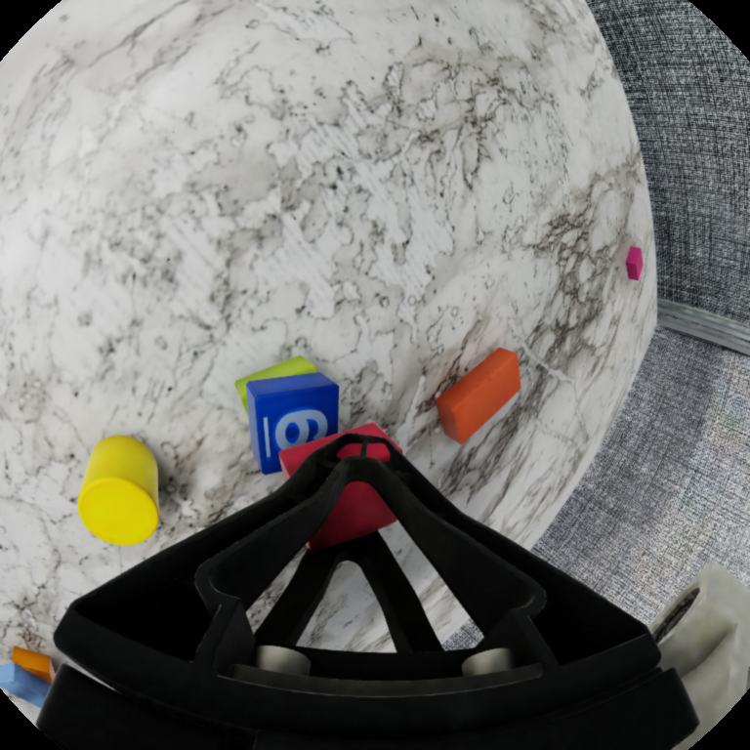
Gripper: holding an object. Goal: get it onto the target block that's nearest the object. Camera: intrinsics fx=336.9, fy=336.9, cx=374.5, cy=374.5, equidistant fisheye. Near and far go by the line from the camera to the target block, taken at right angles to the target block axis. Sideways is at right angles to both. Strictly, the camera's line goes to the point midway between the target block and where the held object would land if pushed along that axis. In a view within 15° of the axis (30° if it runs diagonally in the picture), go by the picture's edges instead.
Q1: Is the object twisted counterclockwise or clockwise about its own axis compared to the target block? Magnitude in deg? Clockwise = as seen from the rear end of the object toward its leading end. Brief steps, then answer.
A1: Across its leading end, its midline runs from (286, 490) to (374, 459)
Matched to the target block, that would run from (285, 485) to (374, 463)
So it's rolled about 7° counterclockwise
So: 7 degrees counterclockwise

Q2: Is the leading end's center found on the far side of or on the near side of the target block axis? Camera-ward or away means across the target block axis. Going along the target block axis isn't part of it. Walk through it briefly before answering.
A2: Leading end at (332, 474), target block at (300, 431)
Gap along the axis ≈ 20.2 mm
Pushed straight on, it lands at (306, 443)
Its miss has a component of 13.5 px to the far side
Scale that way ≈ 2.38 px/mm
Offset = 13.5 / 2.38 = 5.7 mm
So: Far side

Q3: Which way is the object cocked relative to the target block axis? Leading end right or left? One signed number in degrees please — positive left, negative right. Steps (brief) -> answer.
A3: Leading end at (332, 474)
10 mm back along its center line: (346, 496)
If it were straight, that would be at (347, 493)
The difference has a component of 2.5 px left
At about 3.53 px/mm, that's 2.5 / 3.53 = 0.7 mm
Its rear end leans asin(0.7 / 10) = 4° that way, so its leading end points right
So: -4

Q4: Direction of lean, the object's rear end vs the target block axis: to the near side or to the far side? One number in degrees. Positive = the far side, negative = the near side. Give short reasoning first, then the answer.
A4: If it were straight, the object would be seen about 43° from end-on
It's seen about 47° from end-on
Its rear end leans 47 - 43 = 4° to the far side, so its leading end points to the near side
So: +4

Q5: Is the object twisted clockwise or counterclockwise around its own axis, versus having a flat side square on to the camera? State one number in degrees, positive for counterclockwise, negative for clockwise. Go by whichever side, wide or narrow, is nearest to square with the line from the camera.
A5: -20

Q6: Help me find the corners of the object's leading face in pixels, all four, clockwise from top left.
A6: (277, 450), (374, 420), (374, 492), (294, 522)

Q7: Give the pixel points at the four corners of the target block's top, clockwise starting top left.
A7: (254, 396), (340, 383), (338, 459), (262, 477)

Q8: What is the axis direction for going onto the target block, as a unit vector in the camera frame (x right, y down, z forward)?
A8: [-0.53, -0.31, 0.79]

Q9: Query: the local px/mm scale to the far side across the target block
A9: 2.4

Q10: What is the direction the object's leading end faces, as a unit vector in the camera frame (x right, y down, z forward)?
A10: [-0.50, -0.39, 0.77]

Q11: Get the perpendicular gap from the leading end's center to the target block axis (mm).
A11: 5.7
